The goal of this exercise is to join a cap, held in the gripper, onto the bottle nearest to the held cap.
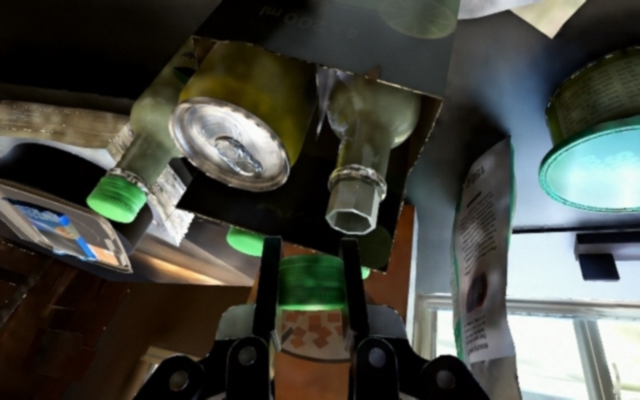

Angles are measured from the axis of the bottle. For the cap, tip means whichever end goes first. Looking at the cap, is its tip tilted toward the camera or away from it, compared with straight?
toward

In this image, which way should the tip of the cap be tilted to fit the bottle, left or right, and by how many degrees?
Right, 13.9 degrees

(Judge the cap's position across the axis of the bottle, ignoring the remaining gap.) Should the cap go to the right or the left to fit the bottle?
It should go to the right.

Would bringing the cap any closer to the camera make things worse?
No
